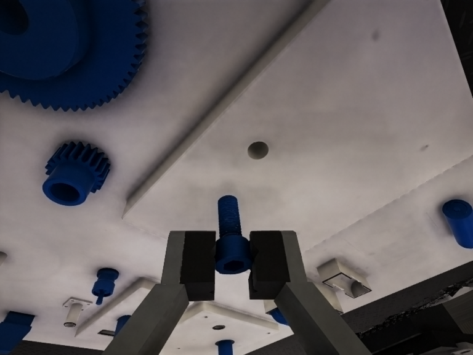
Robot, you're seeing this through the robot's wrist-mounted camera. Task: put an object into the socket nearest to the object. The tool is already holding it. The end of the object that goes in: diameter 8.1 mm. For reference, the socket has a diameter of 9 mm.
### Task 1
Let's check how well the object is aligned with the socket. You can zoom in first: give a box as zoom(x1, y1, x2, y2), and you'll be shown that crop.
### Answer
zoom(170, 120, 340, 290)
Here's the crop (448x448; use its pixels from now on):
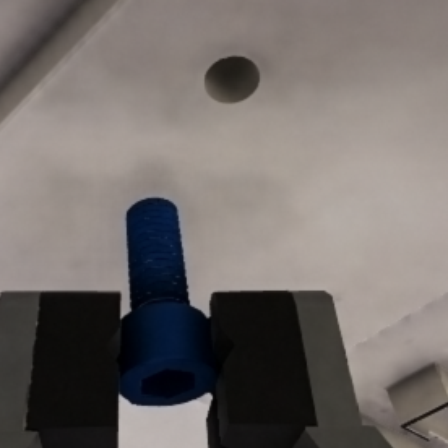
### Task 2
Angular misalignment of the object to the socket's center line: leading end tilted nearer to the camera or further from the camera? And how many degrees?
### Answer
Nearer, 3°
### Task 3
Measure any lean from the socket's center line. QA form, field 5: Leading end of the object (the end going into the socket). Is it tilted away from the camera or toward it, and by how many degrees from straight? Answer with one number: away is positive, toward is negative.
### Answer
-3°
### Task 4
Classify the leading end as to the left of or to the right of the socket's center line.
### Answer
Left
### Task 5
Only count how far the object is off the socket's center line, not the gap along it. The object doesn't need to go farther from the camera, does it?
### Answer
No, it doesn't.
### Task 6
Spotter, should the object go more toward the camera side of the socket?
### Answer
Yes
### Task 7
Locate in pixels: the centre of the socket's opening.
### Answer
(232, 80)
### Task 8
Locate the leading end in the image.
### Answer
(151, 213)
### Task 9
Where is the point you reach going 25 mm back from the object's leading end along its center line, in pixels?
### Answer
(165, 361)
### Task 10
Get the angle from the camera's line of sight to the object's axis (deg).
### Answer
49°
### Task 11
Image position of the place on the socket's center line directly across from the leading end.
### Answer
(249, 140)
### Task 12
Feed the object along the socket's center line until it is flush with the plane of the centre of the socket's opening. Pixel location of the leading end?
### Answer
(145, 150)
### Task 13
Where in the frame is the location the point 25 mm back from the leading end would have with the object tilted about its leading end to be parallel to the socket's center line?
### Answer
(165, 355)
